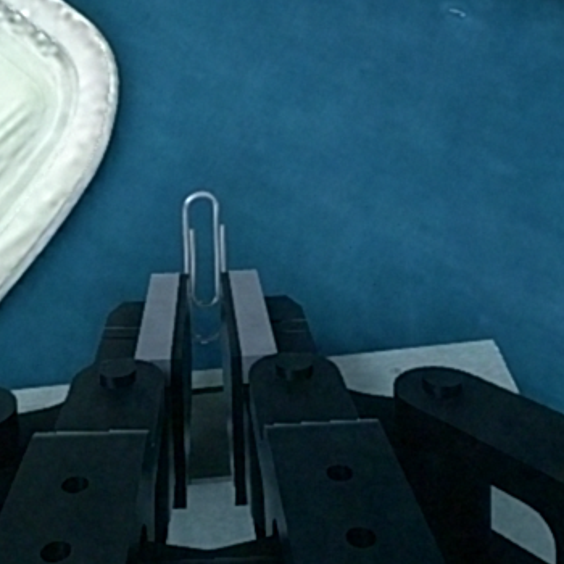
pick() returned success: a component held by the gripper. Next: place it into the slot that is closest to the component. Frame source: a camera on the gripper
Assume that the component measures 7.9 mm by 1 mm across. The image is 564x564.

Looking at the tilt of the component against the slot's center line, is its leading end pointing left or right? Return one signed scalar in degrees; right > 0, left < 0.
-7.5

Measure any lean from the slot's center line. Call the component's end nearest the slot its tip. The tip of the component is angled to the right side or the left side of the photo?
It is angled to the left side.

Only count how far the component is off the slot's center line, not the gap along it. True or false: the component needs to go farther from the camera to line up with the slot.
True

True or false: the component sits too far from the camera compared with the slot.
False

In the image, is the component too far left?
No

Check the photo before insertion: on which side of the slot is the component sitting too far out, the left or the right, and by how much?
The right, 2 mm

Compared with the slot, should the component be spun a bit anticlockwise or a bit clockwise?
clockwise

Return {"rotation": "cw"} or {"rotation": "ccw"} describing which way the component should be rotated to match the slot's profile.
{"rotation": "cw"}

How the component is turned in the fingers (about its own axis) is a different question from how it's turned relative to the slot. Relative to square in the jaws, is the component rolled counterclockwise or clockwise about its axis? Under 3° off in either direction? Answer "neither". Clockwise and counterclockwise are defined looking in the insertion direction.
counterclockwise
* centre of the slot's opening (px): (203, 390)
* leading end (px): (207, 341)
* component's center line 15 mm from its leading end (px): (205, 263)
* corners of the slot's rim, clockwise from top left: (181, 389), (227, 384), (226, 391), (179, 396)
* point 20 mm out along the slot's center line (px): (186, 291)
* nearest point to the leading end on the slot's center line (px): (193, 333)
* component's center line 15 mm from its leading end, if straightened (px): (194, 264)
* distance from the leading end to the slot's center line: 5 mm
